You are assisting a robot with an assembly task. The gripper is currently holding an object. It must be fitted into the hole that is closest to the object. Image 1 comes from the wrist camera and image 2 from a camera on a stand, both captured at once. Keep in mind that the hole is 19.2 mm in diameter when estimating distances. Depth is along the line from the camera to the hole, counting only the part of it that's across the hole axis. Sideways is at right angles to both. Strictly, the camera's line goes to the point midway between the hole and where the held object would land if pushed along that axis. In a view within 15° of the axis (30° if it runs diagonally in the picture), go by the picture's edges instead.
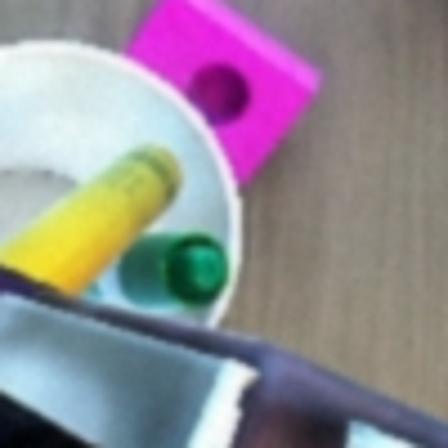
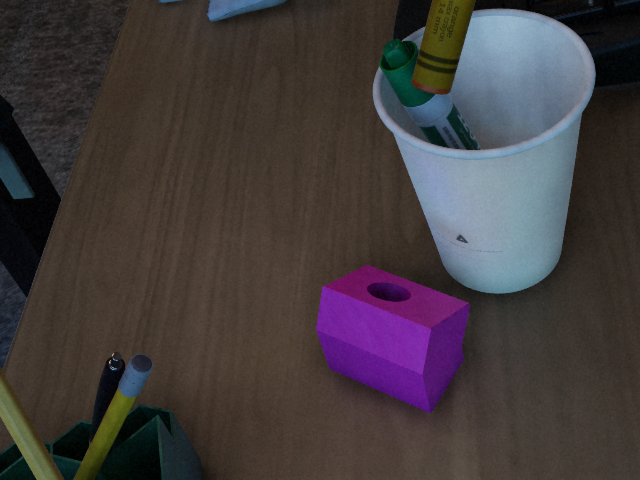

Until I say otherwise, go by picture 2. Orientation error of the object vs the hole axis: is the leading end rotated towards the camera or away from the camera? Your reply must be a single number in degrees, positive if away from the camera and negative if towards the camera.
3
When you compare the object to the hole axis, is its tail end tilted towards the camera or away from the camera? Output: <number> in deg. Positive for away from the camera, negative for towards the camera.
-3
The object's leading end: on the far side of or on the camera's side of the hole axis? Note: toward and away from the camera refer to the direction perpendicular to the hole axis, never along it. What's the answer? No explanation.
camera's side
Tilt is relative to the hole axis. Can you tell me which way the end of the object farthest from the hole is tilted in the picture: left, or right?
Right
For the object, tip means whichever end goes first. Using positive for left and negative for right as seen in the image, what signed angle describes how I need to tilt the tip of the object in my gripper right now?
-5°
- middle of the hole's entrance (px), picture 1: (217, 94)
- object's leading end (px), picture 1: (149, 177)
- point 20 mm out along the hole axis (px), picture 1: (207, 113)
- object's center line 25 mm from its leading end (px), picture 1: (115, 207)
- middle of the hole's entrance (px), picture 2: (389, 291)
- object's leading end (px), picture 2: (430, 88)
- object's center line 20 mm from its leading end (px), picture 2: (443, 39)
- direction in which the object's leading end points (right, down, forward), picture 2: [-0.21, 0.88, 0.42]
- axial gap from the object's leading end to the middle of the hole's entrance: 9.12 cm
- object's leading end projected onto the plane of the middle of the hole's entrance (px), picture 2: (393, 296)
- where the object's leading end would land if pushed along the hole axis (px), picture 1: (212, 80)
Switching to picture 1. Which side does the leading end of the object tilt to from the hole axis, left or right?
right
